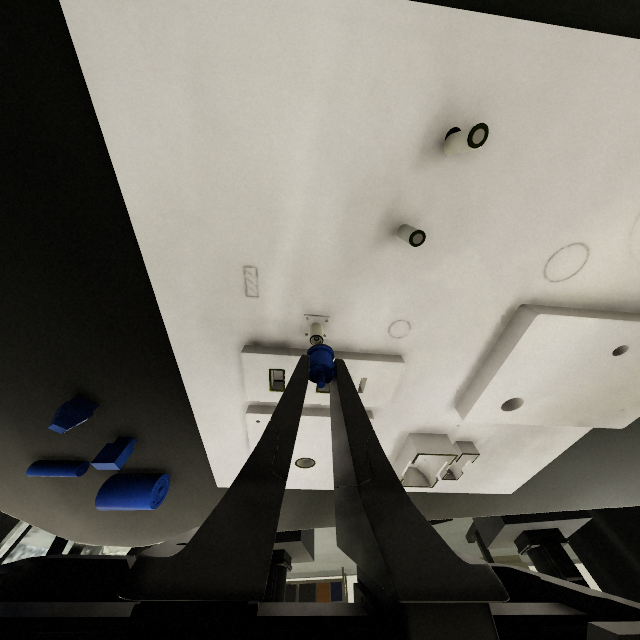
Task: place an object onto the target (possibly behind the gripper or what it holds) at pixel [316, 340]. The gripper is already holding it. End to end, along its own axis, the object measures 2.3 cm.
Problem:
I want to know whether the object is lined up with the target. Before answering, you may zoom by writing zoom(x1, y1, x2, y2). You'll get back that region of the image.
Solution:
zoom(270, 310, 370, 410)
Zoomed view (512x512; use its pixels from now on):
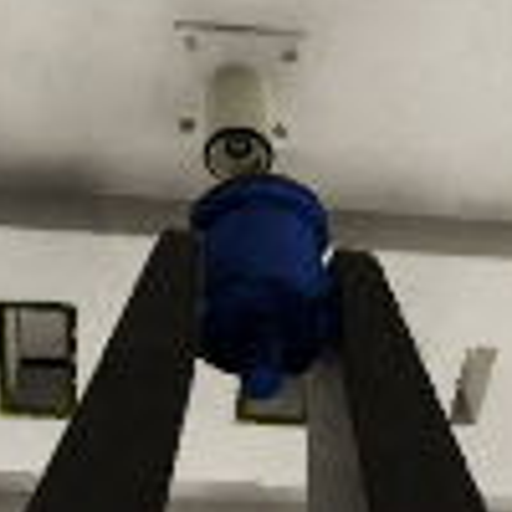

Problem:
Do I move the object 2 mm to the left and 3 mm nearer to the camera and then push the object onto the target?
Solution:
Not yet. That move goes the wrong way. Move the object 2 mm to the left and 3 mm further from the camera. Then push it straight on.

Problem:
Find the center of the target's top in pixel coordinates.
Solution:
(238, 158)

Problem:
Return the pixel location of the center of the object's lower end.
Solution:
(257, 223)

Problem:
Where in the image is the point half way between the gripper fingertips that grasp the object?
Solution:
(250, 260)

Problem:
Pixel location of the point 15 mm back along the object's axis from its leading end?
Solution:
(260, 326)

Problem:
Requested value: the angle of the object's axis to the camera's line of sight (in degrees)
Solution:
40

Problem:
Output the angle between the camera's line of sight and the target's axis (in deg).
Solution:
37

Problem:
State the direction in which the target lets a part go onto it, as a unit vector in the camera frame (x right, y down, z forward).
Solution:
[-0.02, -0.52, 0.86]

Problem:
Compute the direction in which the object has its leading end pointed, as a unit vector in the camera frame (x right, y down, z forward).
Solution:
[-0.02, -0.51, 0.86]

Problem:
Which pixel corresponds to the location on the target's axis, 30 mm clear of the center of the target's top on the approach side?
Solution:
(239, 343)

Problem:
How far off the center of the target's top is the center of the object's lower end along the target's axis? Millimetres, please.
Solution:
16 mm

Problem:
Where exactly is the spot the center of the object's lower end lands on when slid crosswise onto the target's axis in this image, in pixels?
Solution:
(238, 247)

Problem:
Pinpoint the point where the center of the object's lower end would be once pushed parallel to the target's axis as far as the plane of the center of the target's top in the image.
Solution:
(255, 135)

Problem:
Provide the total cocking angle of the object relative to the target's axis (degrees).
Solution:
0
